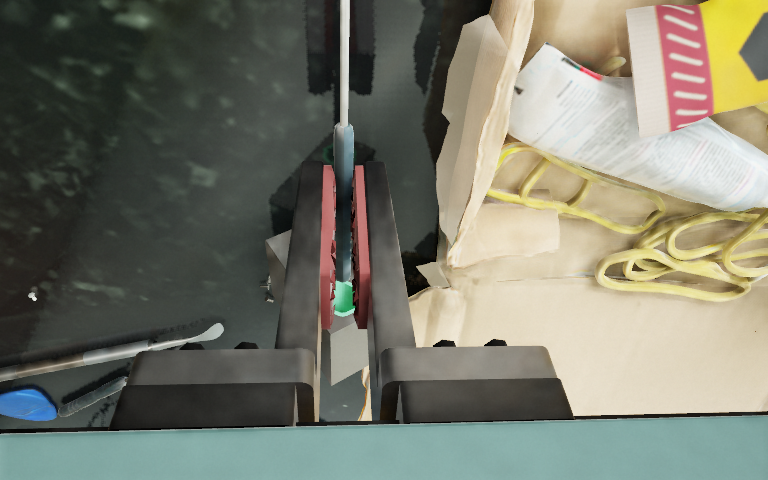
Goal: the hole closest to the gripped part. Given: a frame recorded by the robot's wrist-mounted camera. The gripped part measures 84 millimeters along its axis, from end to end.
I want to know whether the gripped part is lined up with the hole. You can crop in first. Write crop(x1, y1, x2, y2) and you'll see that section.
crop(240, 200, 400, 360)
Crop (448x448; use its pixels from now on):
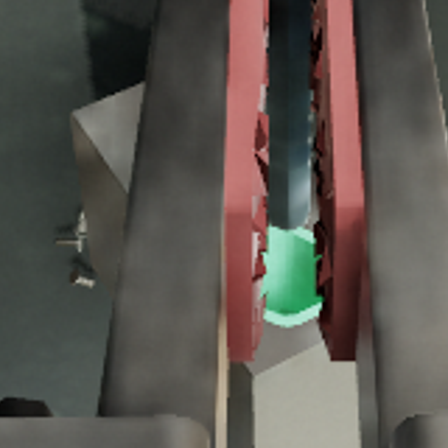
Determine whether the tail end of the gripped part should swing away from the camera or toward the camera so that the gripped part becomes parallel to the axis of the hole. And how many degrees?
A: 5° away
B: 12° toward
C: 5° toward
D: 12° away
C
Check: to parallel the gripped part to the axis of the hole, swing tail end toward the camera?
yes
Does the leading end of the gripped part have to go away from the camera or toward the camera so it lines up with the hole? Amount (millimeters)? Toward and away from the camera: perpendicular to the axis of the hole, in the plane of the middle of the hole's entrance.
toward, 1.5 mm
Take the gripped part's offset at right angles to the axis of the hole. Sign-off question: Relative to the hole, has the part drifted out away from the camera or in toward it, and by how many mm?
Out away from the camera, 1.5 mm
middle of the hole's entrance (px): (285, 273)
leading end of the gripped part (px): (287, 220)
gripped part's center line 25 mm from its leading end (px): (289, 38)
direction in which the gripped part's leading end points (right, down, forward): [-0.06, 0.72, 0.69]
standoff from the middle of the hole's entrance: 7.1 mm
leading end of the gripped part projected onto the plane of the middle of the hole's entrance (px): (286, 261)
